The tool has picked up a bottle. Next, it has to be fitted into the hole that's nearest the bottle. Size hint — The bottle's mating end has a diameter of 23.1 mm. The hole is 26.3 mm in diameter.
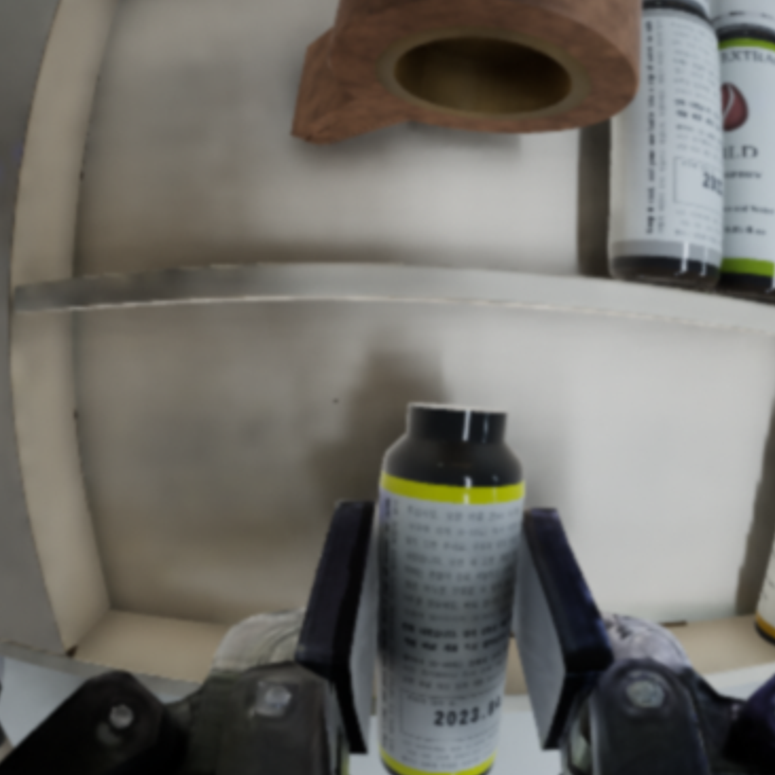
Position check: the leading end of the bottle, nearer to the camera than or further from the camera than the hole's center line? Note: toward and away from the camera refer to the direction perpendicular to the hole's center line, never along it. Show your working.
Leading end at (458, 407), hole at (482, 80)
Gap along the axis ≈ 51.1 mm
Pushed straight in, it lands at (488, 104)
Its miss has a component of 23.6 px further from the camera
Scale that way ≈ 2.58 px/mm
Offset = 23.6 / 2.58 = 9.1 mm
Final answer: Further
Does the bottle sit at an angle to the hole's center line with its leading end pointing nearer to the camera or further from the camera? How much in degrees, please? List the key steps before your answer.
If it were straight, the bottle would be seen about 98° from end-on
It's seen about 92° from end-on
Its back end leans 98 - 92 = 6° nearer to the camera, so its leading end points further from the camera
Final answer: Further, 6 degrees
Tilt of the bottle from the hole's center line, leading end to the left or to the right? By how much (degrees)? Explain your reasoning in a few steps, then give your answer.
Leading end at (458, 407)
50 mm back along its center line: (440, 681)
If it were straight, that would be at (438, 666)
The difference has a component of 2.6 px to the right
At about 5.28 px/mm, that's 2.6 / 5.28 = 0.5 mm
Its back end leans asin(0.5 / 50) = 1° that way, so its leading end points to the left
Final answer: Left, 1 degree
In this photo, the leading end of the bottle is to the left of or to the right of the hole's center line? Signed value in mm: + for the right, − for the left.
+1.3
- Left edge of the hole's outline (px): (393, 75)
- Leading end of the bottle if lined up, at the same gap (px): (448, 415)
